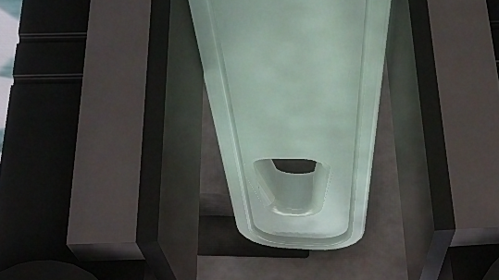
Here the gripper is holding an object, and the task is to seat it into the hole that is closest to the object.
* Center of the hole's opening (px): (242, 225)
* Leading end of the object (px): (302, 226)
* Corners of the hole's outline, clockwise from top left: (177, 192), (311, 196), (309, 258), (171, 254)
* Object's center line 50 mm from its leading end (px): (305, 41)
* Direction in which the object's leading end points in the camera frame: [-0.07, 0.50, 0.86]
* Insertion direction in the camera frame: [-0.07, 0.39, 0.92]
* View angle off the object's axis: 24°
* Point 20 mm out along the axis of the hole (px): (234, 182)
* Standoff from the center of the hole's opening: 0.5 mm
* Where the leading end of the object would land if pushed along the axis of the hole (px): (302, 227)
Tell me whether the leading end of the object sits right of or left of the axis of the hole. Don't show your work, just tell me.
Right
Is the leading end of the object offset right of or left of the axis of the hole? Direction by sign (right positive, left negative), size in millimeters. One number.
9.1
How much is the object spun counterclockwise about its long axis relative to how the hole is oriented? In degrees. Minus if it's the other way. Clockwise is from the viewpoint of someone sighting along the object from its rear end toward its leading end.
-1
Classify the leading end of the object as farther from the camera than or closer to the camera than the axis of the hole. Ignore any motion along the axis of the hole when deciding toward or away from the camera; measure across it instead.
Closer
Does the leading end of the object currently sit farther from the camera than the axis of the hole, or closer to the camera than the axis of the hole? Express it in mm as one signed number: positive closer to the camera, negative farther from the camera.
1.3
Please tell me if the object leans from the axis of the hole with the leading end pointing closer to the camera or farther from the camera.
Closer
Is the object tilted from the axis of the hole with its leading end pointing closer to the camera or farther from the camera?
Closer
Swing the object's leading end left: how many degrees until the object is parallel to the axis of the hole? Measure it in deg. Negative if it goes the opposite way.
-1
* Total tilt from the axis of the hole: 7°
